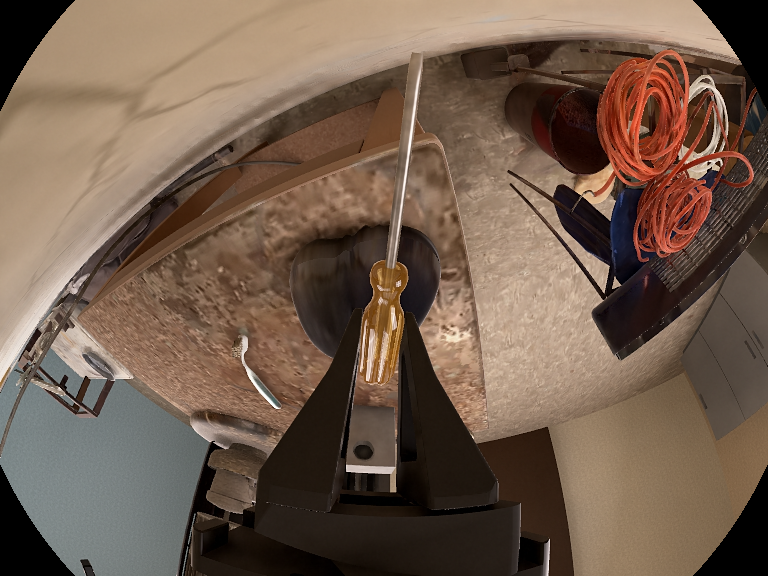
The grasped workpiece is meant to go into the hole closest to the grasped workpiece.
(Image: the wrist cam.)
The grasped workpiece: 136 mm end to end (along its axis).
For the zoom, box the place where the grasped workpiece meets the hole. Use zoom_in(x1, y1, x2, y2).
zoom_in(260, 270, 530, 540)
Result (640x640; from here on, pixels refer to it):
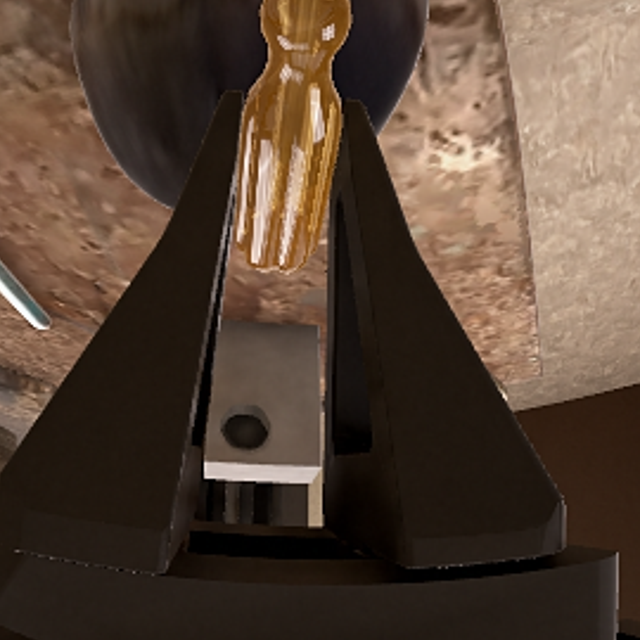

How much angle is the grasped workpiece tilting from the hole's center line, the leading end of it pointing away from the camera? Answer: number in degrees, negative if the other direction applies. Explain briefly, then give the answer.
Leading end at (274, 250)
50 mm back along its center line: (298, 71)
If it were straight, that would be at (301, 87)
The difference has a component of 16.0 px farther from the camera
At about 4.36 px/mm, that's 16.0 / 4.36 = 3.7 mm
Its back end leans asin(3.7 / 50) = 4° that way, so its leading end points closer to the camera
Answer: -4

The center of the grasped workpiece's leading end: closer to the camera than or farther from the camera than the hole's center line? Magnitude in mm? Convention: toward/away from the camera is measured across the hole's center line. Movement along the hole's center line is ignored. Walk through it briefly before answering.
Leading end at (274, 250), hole at (245, 426)
Gap along the axis ≈ 141.4 mm
Pushed straight in, it lands at (244, 430)
Its miss has a component of 3.6 px closer to the camera
Scale that way ≈ 2.37 px/mm
Offset = 3.6 / 2.37 = 1.5 mm
Answer: 1.5 mm closer

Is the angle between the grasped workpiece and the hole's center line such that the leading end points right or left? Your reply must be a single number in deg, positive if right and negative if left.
1

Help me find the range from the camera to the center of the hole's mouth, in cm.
28.0 cm

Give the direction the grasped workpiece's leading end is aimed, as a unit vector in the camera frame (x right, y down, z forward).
[-0.09, 0.79, 0.61]
